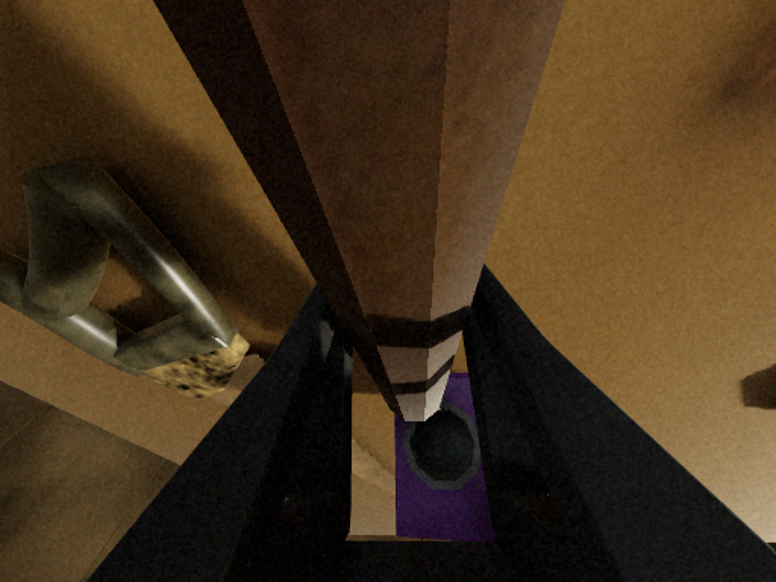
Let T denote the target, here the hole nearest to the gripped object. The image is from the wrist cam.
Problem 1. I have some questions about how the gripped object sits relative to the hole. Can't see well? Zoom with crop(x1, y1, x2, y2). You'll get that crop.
crop(320, 280, 590, 550)
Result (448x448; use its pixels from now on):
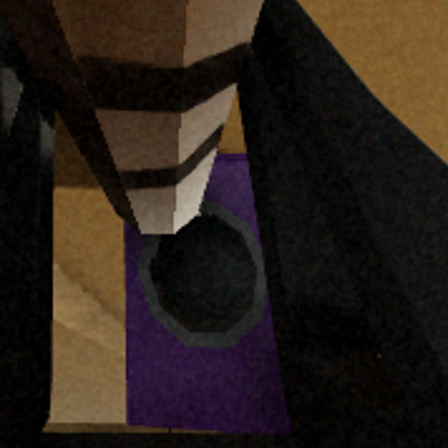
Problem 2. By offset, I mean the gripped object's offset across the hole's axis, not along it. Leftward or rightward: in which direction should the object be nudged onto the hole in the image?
Rightward
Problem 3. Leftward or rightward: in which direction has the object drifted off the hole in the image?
Leftward
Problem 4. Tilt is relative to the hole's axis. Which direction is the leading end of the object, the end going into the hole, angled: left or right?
left
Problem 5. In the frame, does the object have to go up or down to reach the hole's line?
It has to go down in the frame.
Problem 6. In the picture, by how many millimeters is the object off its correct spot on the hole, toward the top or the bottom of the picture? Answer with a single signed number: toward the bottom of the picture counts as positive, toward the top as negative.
-27.9 mm
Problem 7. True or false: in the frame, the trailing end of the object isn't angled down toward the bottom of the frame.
True
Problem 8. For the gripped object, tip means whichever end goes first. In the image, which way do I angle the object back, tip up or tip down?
Tip up
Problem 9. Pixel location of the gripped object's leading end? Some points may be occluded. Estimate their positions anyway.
(155, 184)
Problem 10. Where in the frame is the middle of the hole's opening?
(202, 269)
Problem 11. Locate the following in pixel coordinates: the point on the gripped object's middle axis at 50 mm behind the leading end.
(150, 141)
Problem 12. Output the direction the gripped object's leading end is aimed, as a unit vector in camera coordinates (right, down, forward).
[0.11, 0.57, 0.82]
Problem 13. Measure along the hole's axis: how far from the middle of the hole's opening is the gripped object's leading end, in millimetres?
Unclear when looking along the axis: probably 0 to 14 mm. A side view would help.
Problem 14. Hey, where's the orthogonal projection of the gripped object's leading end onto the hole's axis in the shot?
(202, 270)
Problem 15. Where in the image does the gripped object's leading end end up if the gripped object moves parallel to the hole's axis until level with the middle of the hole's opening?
(156, 185)
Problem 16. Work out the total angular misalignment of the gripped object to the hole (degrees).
8°
